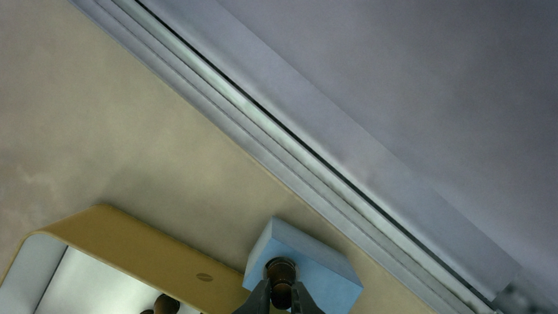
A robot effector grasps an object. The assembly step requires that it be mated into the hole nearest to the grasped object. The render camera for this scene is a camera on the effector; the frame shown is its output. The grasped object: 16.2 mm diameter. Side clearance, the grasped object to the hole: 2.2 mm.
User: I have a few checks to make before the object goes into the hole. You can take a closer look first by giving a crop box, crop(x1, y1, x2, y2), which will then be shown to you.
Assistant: crop(220, 214, 320, 314)
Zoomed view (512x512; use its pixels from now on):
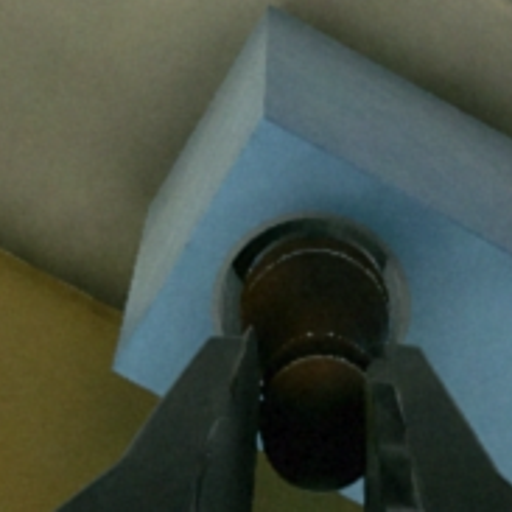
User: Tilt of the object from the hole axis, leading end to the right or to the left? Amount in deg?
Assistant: Left, 1°
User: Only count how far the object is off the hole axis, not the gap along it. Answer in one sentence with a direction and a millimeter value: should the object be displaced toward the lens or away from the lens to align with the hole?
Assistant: It should be displaced 2.4 mm away from the lens.
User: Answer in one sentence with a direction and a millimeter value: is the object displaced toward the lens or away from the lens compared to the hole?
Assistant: It is displaced 2.4 mm toward the lens.
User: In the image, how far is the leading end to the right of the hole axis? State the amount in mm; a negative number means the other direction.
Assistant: 0.3
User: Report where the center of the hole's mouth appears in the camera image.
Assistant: [311, 307]
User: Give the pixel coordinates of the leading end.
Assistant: [313, 294]
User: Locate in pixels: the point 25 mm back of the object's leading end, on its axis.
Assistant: [321, 432]
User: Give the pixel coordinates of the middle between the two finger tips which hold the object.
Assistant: [322, 313]
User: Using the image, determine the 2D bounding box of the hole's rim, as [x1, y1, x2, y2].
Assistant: [219, 218, 402, 394]
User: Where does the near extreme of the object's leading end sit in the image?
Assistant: [311, 224]
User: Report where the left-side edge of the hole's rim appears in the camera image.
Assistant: [218, 310]
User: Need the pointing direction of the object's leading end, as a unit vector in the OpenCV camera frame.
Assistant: [-0.02, -0.09, 1.00]
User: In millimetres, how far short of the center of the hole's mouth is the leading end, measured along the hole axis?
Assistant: 1.7 mm
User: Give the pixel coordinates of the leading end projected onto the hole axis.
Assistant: [311, 315]
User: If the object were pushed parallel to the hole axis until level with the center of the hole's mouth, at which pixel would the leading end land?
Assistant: [313, 286]
